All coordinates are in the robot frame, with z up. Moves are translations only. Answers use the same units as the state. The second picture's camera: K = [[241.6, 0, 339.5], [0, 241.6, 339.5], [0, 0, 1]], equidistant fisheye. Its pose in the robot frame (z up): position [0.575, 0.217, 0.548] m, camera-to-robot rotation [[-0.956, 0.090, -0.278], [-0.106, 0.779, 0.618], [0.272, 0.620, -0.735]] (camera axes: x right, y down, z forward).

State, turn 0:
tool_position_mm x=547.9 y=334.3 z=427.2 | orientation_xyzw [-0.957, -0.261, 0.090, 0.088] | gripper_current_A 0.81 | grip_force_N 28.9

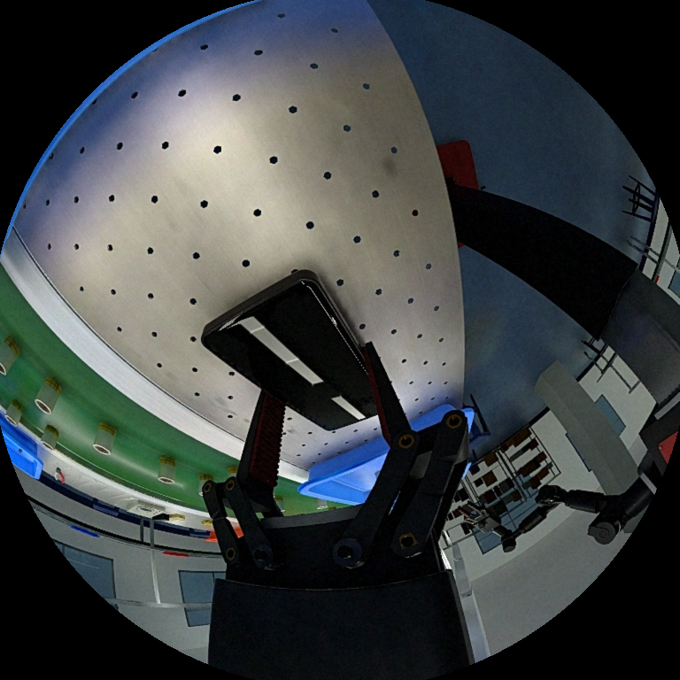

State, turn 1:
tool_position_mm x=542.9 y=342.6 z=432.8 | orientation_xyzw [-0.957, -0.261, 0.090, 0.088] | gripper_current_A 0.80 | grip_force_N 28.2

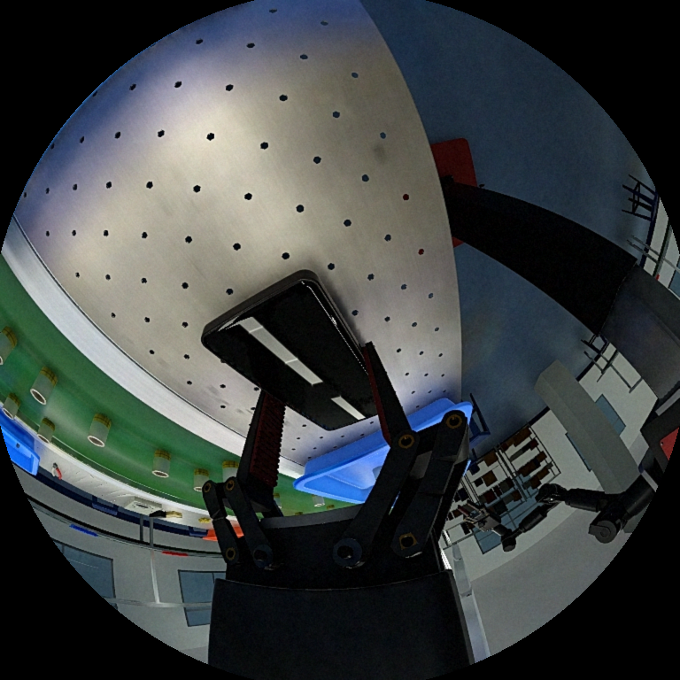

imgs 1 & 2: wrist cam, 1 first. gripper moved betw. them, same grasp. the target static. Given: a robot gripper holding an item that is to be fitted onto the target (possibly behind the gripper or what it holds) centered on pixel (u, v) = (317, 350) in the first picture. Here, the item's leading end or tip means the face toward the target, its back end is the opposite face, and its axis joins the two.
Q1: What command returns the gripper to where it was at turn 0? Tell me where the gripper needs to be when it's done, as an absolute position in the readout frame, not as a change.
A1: x=547.9 y=334.3 z=427.2

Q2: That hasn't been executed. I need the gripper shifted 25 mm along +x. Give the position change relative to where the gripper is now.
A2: x=25.0 y=0.0 z=0.0
